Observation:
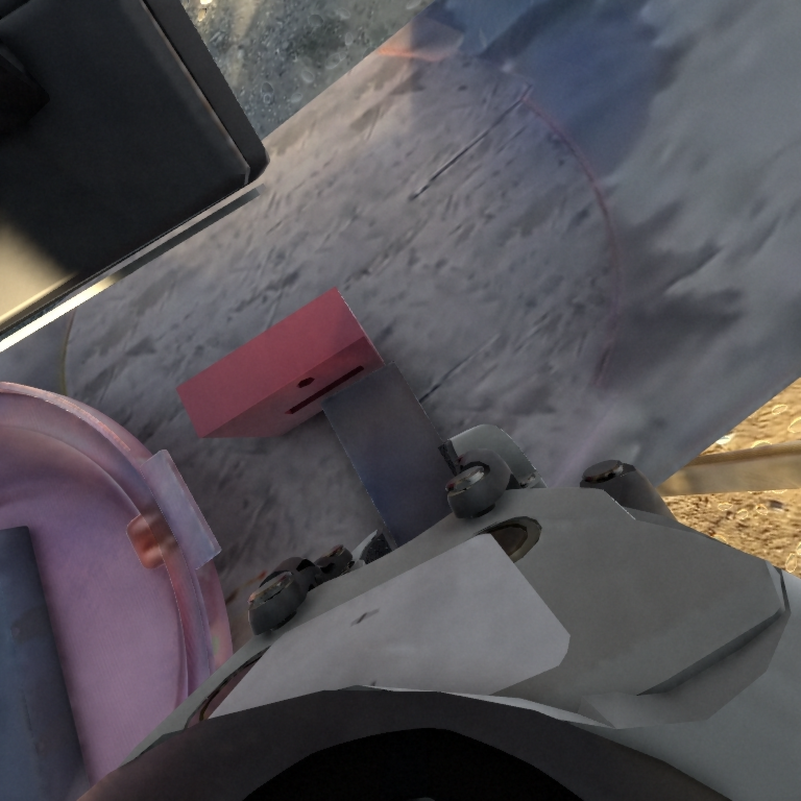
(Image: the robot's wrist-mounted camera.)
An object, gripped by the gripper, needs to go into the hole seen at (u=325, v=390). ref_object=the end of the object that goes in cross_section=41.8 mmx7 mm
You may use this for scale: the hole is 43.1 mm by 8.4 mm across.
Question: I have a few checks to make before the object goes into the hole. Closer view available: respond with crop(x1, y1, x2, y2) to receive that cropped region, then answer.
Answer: crop(220, 350, 480, 610)
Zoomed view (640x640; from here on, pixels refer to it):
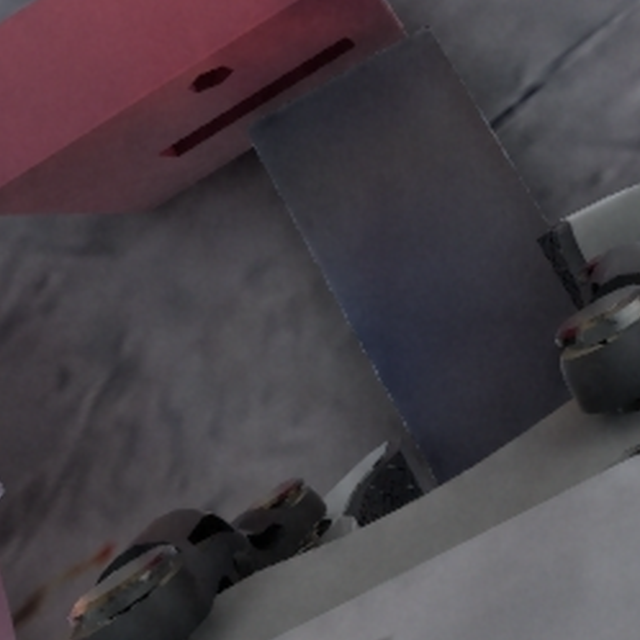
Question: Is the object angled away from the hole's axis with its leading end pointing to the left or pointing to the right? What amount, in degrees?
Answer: 1.0° right
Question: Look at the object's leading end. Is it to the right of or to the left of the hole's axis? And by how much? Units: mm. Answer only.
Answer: 15.5 mm right
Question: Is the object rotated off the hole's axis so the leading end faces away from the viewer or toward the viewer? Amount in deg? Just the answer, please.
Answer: 0.8° toward
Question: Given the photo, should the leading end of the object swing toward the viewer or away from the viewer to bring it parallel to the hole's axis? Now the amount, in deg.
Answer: 0.8° away
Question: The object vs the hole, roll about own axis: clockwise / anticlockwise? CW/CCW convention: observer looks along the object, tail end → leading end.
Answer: Clockwise
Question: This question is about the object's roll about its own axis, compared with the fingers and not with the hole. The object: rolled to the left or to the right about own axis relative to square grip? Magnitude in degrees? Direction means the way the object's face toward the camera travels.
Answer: 2.7° right
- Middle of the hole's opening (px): (258, 98)
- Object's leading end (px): (337, 76)
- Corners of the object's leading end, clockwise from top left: (241, 125), (424, 19), (428, 28), (253, 130)
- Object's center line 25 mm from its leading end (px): (398, 184)
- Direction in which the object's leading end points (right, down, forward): [-0.50, -0.85, 0.14]
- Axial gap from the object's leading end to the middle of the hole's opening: 3.1 mm
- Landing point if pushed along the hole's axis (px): (329, 62)
